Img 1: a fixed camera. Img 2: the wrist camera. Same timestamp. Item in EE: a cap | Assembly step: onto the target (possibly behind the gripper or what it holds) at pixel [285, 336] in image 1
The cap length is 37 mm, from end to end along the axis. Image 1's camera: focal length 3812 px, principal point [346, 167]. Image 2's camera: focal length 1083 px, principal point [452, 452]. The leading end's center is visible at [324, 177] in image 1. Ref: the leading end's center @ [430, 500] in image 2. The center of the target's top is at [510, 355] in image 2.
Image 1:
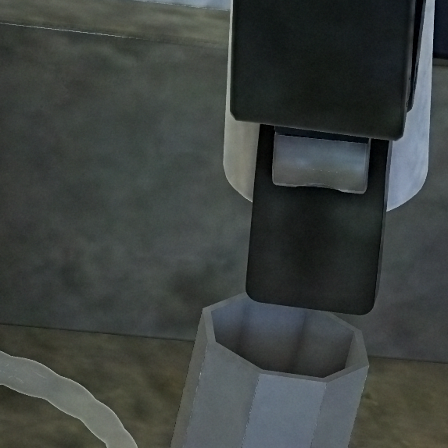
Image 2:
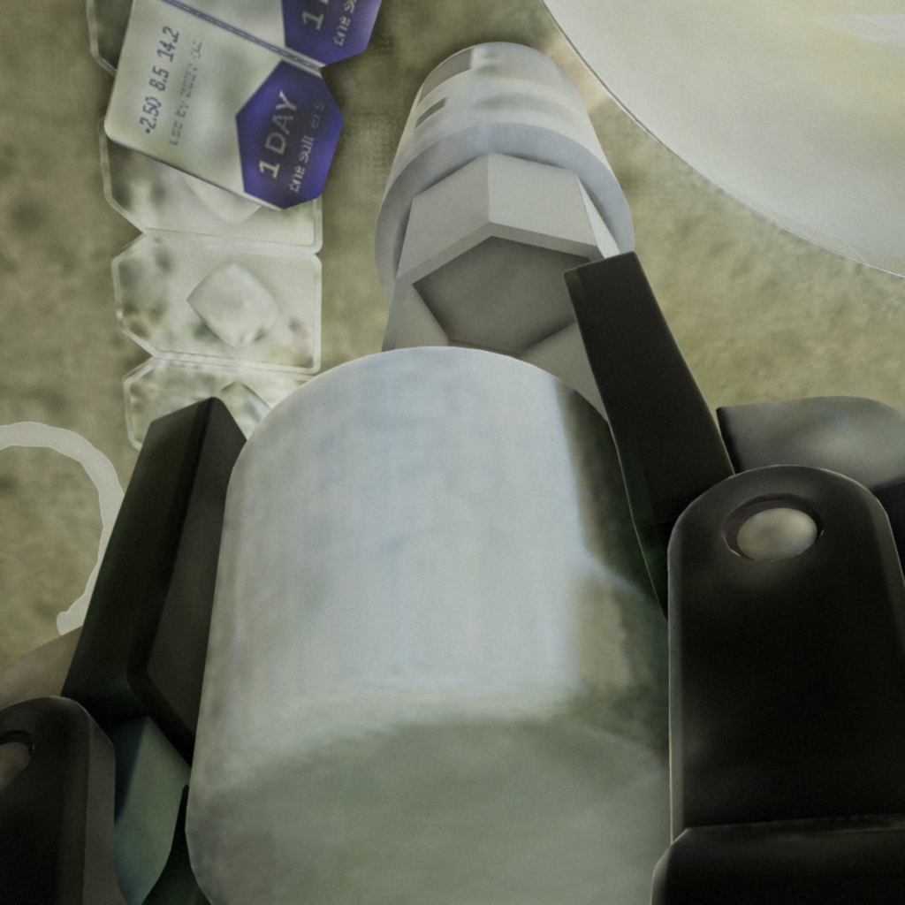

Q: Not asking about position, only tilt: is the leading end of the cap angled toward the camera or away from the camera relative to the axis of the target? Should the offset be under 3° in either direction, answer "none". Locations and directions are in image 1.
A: none

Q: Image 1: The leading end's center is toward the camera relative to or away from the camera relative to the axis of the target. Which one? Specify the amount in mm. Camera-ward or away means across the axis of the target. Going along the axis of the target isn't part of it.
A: away, 8.2 mm

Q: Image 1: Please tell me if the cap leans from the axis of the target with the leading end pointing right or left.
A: right

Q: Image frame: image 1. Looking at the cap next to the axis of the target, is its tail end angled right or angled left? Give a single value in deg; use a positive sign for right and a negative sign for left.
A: -10

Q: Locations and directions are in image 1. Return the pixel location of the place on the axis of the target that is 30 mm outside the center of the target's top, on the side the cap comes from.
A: [323, 181]

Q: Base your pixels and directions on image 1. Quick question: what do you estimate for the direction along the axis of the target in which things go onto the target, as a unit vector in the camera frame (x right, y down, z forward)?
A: [-0.22, 0.88, 0.43]

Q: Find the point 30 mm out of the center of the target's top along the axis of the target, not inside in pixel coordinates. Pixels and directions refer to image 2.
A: [518, 492]

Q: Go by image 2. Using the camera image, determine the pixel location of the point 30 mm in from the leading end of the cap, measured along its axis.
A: [445, 783]

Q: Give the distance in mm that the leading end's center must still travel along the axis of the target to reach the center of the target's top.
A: 26.8 mm

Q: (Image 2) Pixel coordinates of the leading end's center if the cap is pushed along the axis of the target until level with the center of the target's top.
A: [440, 377]

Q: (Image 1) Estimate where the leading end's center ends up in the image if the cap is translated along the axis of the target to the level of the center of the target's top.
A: [291, 314]
